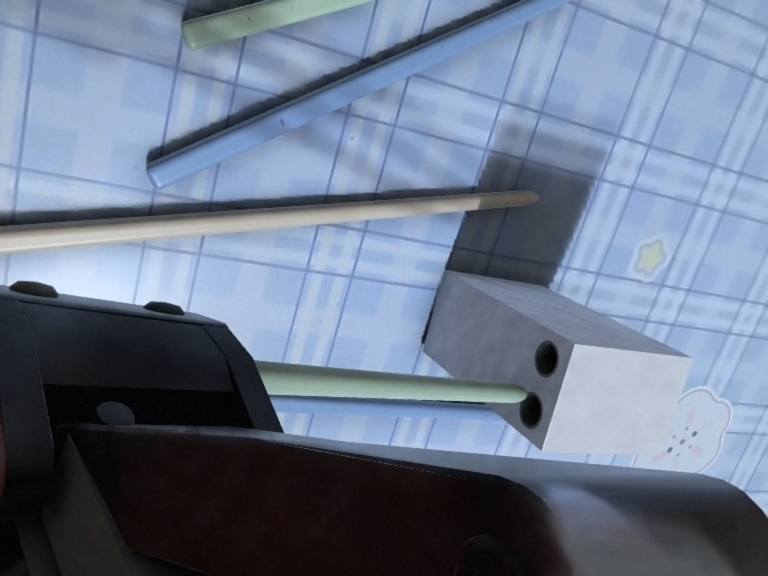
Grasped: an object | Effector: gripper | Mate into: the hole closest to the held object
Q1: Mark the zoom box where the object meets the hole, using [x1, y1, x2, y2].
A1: [440, 340, 560, 460]
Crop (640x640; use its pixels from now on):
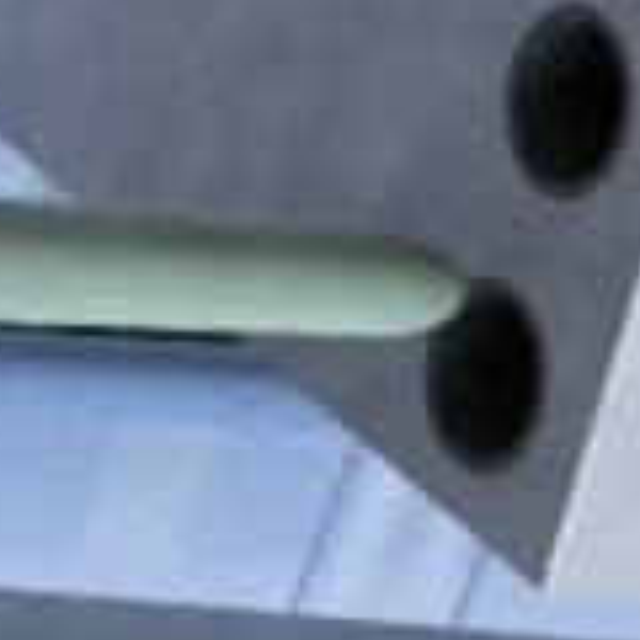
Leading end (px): (455, 288)
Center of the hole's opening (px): (484, 375)
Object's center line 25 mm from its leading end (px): (153, 269)
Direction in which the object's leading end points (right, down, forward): [0.72, 0.14, 0.68]
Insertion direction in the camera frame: [0.89, 0.13, 0.43]
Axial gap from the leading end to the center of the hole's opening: 2.0 mm
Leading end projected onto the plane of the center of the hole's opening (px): (486, 290)

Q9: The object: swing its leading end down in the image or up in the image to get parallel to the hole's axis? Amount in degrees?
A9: Down, 0.7°

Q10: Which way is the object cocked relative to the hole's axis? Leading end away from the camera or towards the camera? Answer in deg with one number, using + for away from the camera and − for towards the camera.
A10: 17.4

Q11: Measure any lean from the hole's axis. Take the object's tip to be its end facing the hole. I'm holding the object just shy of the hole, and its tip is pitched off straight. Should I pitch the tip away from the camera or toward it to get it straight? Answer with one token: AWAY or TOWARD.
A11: TOWARD

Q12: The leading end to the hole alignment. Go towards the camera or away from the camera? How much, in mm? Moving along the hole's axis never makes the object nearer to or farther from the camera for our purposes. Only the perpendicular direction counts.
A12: Towards, 0.1 mm
